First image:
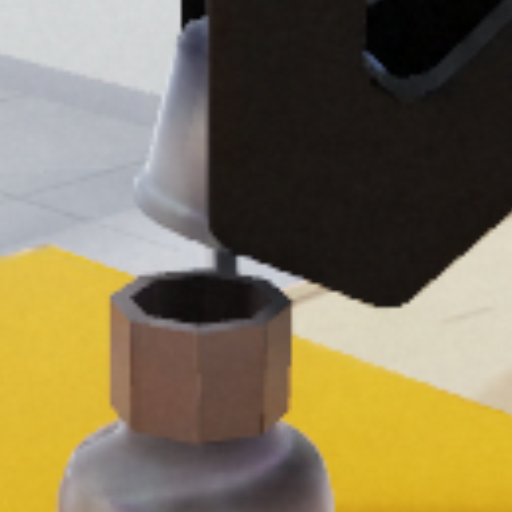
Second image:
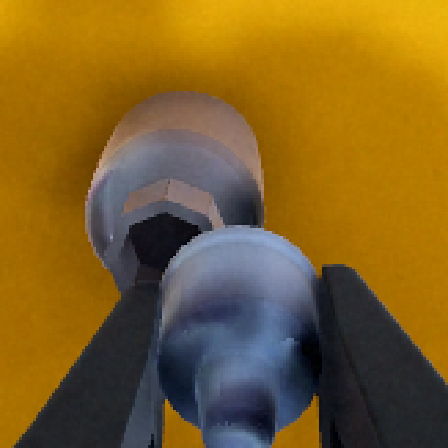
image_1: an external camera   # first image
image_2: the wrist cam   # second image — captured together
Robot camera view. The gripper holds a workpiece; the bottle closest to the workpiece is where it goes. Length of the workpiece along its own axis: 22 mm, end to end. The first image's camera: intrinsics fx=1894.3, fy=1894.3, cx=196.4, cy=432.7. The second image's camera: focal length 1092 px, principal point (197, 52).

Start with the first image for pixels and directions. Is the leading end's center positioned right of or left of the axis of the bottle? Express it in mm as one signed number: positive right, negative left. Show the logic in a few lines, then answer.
Leading end at (245, 221), bottle at (200, 298)
Gap along the axis ≈ 3.1 mm
Pushed straight on, it lands at (244, 260)
Its miss has a component of 43.8 px right
Scale that way ≈ 13.9 px/mm
Offset = 43.8 / 13.9 = 3.2 mm
Answer: 3.2
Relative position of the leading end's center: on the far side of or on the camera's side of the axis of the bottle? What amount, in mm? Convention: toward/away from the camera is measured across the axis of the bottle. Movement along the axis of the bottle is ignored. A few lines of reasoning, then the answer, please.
The first image: leading end at (245, 221), bottle at (200, 298)
The second image: leading end at (241, 296), bottle at (164, 257)
Let g be the gap along the axis, d the offset away from the first image's camera, and s the offset to the right in the first image
s ≈ 3.2 mm
In the first image it looks 5.7 mm out along the axis: 0.94 g + 0.35 d = 5.7
In the second image it looks 8.7 mm across the axis (right is positive): 0.97 d + 0.24 s = 8.7
Solving: g = 3.0 mm, d = 8.2 mm
Answer: far side, 8.2 mm
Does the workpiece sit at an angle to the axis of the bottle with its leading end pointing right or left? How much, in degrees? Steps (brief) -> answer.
Leading end at (245, 221)
10 mm back along its center line: (278, 90)
If it were straight, that would be at (249, 86)
The difference has a component of 28.8 px right
At about 14.09 px/mm, that's 28.8 / 14.09 = 2.0 mm
Its rear end leans asin(2.0 / 10) = 12° that way, so its leading end points left
Answer: left, 12 degrees
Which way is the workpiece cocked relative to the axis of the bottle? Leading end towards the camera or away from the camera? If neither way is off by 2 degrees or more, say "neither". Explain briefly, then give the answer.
If it were straight, the workpiece would be seen about 72° from end-on
It's seen about 72° from end-on
Its rear end leans 72 - 72 = 0°
Answer: neither
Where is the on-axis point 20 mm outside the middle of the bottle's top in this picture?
(204, 13)
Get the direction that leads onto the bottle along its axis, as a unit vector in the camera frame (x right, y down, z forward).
[-0.01, 0.91, 0.42]
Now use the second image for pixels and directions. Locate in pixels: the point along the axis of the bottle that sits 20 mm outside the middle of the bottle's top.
(146, 335)
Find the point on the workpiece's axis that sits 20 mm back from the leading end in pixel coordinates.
(239, 427)
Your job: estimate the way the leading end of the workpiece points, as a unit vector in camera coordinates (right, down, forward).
[0.05, -0.35, 0.93]
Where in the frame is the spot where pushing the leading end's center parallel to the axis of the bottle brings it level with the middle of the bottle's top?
(242, 285)
